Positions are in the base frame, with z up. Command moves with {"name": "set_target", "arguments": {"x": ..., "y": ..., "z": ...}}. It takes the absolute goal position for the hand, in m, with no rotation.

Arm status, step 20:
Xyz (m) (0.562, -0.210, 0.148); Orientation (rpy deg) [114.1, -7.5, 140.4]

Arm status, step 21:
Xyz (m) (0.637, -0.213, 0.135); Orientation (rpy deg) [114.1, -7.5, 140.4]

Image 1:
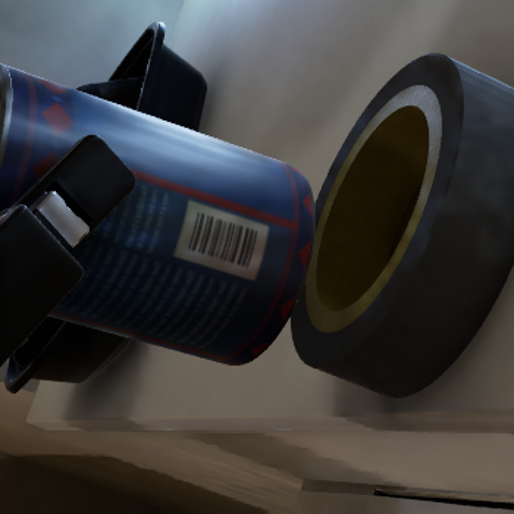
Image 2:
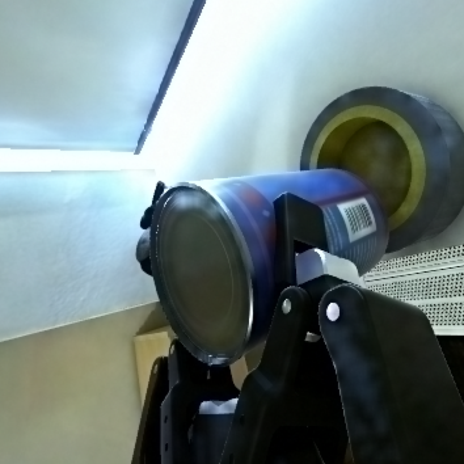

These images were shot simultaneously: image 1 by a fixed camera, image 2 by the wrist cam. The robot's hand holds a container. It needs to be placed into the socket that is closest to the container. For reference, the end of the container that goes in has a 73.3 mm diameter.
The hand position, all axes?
(0.637, -0.213, 0.135)
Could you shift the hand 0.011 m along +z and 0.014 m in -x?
{"name": "set_target", "arguments": {"x": 0.623, "y": -0.213, "z": 0.146}}
